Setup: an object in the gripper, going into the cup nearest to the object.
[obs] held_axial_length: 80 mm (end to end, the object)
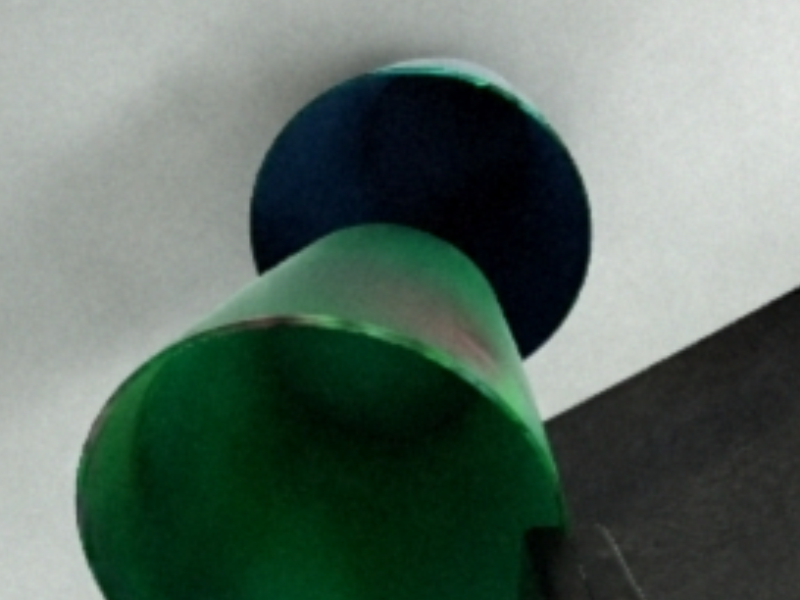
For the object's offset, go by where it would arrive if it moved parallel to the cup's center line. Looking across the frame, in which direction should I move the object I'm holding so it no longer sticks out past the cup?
To the right.
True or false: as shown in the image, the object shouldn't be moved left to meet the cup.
True
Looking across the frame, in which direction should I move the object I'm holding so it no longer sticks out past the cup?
To the right.
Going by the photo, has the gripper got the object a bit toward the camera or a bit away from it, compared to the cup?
A bit away from the camera, 16 mm.
